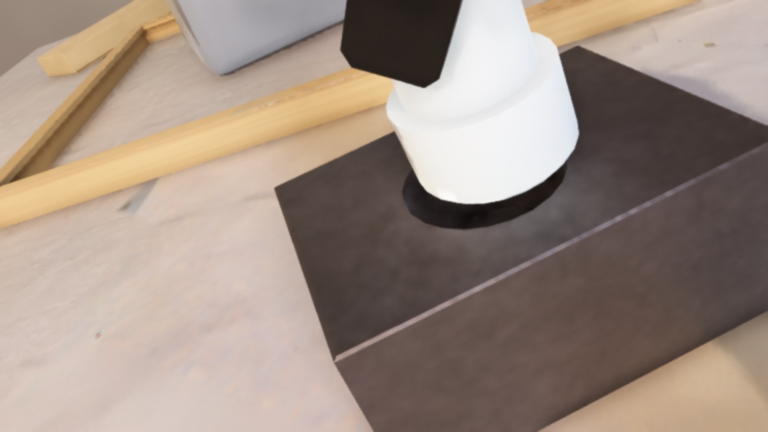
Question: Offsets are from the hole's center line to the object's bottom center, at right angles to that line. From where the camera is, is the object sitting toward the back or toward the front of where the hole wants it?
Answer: front
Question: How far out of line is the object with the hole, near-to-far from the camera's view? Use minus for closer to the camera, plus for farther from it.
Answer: -0.9 mm
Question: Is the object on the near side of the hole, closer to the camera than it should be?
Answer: Yes
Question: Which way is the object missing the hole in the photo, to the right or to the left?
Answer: It's missing it to the right.
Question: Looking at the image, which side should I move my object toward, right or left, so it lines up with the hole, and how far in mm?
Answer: Left, 4.6 mm
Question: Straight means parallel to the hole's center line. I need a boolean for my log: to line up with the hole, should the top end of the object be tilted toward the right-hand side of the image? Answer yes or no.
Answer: yes
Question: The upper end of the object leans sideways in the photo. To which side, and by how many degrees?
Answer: Left, 5°
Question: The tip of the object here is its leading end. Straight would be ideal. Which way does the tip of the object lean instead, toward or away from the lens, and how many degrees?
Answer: Away from the lens, 2°
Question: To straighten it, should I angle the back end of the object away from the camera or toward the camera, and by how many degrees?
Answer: Away from the camera, 2 degrees
